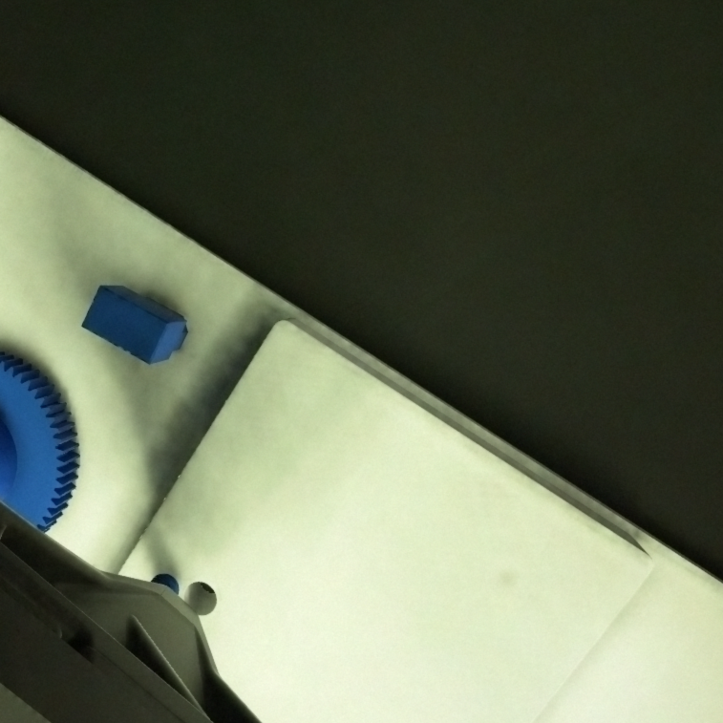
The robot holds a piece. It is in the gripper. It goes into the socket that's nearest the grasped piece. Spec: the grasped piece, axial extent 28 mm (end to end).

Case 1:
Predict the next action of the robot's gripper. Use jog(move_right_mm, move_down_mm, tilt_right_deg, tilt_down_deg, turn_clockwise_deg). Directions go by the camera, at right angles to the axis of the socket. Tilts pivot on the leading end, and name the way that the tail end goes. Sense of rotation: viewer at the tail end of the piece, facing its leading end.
jog(9.0, 3.1, -5, 5, 0)
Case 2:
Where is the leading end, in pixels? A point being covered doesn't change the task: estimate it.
(164, 588)
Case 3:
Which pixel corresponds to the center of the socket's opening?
(199, 598)
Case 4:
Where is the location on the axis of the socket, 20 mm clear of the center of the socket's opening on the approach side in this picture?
(175, 634)
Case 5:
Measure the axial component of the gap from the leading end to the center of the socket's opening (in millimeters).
3 mm
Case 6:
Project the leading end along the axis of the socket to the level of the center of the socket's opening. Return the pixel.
(167, 584)
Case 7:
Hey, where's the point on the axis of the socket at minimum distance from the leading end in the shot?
(197, 603)
